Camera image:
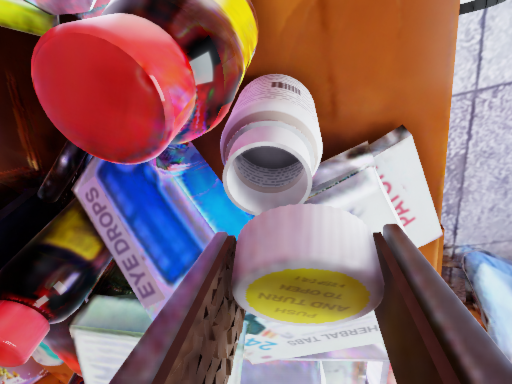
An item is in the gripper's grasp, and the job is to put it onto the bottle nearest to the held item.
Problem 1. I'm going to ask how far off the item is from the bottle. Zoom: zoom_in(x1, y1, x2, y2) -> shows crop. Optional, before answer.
zoom_in(180, 80, 440, 340)
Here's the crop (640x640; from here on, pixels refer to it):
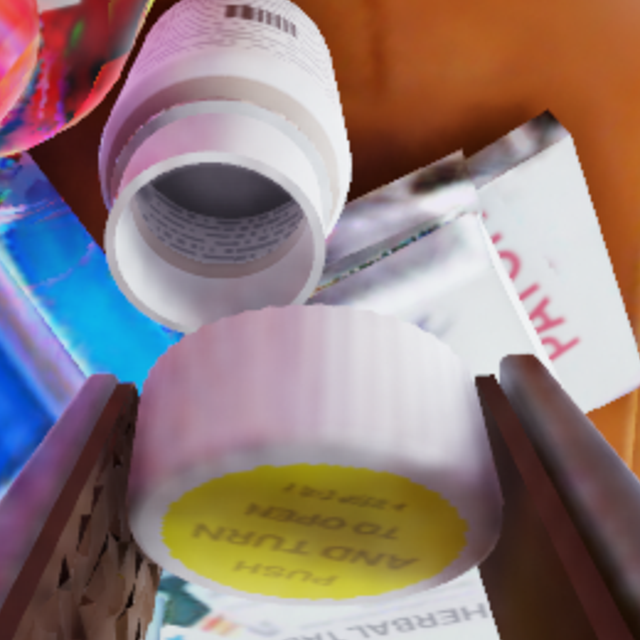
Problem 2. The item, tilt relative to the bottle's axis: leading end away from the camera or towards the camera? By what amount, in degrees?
towards, 11°
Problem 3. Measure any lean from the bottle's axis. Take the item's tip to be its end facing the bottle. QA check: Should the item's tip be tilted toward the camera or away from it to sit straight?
The tip should be tilted 11° away from the camera.
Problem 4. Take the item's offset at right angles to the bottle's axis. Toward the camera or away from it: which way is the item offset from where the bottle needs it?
Away
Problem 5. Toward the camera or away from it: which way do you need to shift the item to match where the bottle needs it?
Toward
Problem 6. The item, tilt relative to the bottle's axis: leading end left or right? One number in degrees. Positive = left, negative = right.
+1
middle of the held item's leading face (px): [303, 414]
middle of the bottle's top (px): [213, 253]
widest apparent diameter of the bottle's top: 220 px
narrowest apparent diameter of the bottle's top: 184 px
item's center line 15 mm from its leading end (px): [309, 541]
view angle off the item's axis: 56°
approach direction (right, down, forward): [0.10, -0.57, 0.82]
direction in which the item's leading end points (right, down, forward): [0.07, -0.71, 0.70]
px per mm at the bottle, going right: 7.1
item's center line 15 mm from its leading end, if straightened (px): [308, 525]
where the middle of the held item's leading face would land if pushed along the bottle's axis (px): [296, 285]
